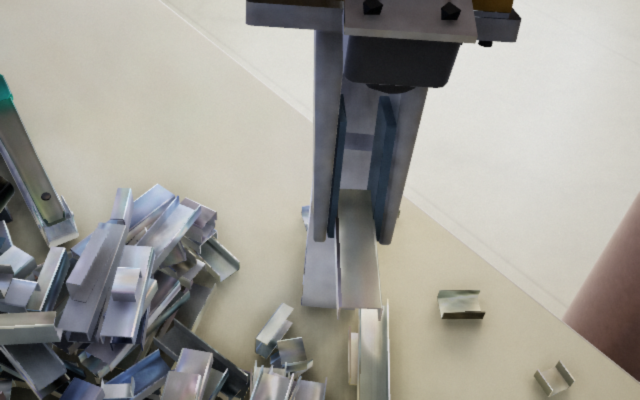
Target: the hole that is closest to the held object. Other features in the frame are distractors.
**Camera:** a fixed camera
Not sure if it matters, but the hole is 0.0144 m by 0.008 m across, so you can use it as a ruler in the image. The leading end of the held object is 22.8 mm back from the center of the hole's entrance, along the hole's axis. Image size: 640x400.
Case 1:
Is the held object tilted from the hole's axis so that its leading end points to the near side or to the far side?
far side

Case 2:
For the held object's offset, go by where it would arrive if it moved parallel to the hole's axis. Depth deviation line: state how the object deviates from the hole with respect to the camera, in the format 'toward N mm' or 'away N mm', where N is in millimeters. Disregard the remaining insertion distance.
away 4 mm

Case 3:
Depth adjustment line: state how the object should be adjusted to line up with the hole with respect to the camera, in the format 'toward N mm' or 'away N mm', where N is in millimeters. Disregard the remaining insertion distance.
toward 4 mm

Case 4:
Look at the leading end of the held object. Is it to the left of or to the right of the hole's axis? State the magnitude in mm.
0 mm

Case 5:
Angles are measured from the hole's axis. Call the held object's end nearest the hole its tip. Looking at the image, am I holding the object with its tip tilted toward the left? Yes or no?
Yes

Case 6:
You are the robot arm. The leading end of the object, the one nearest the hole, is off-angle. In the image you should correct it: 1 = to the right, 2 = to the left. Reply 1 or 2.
1

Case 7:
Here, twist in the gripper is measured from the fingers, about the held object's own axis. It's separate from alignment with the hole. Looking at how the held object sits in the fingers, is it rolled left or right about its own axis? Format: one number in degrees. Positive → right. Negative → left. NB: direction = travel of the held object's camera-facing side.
-1

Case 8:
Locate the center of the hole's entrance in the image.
(355, 141)

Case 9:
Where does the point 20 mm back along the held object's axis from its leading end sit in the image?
(355, 239)

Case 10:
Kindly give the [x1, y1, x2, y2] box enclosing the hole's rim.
[334, 131, 377, 151]

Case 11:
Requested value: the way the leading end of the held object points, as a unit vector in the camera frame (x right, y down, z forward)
[-0.01, -0.70, 0.72]

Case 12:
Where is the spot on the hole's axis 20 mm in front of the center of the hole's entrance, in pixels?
(354, 182)

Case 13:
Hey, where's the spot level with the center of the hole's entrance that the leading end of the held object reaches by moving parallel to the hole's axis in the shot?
(353, 149)
